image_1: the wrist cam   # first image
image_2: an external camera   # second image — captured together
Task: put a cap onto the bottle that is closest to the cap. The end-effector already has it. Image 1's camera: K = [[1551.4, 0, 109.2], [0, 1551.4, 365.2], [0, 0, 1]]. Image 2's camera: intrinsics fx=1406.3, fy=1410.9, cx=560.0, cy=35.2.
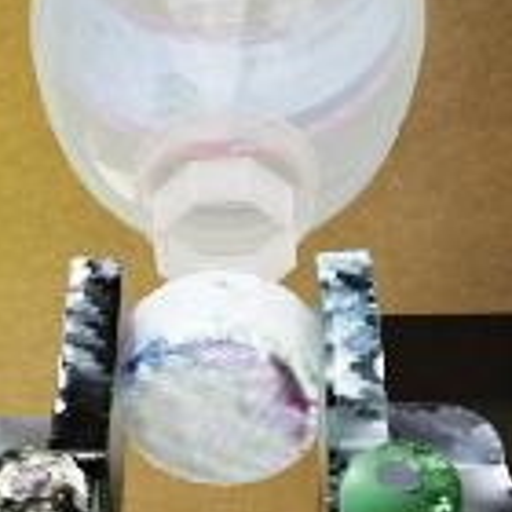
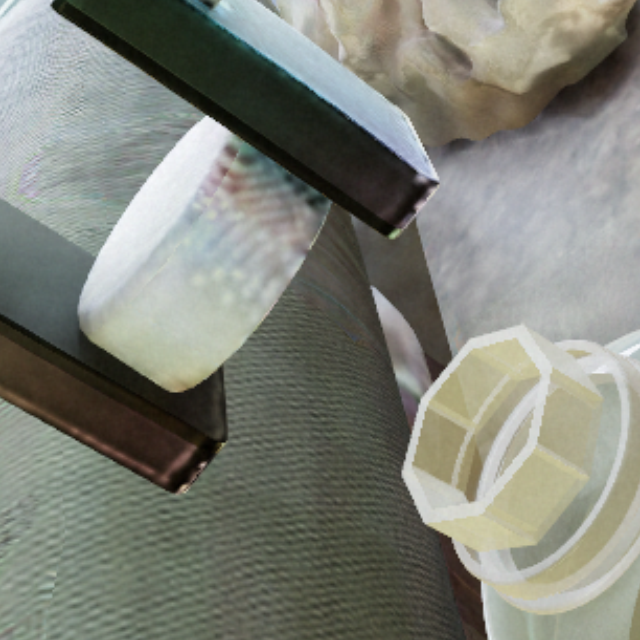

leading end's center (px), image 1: (222, 357)
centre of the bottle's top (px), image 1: (224, 247)
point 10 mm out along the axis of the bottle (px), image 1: (224, 296)
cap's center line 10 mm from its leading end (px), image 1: (221, 406)
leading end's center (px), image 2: (252, 267)
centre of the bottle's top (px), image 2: (475, 421)
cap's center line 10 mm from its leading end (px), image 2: (165, 209)
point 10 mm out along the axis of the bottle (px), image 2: (402, 379)
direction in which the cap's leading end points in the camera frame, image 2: [0.73, 0.59, 0.34]
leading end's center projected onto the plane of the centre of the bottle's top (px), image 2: (458, 387)
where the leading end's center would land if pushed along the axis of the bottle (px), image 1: (223, 216)
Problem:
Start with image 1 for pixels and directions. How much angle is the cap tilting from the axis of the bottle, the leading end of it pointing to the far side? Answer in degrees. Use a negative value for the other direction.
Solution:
10
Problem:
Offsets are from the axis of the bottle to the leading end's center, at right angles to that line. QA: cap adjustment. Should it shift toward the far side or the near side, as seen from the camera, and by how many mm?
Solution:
Far side, 6 mm
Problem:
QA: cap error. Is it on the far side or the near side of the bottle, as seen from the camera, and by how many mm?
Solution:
Near side, 6 mm
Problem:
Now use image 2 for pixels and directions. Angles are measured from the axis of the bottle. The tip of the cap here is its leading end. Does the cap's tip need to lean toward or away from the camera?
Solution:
It needs to lean away from the camera.
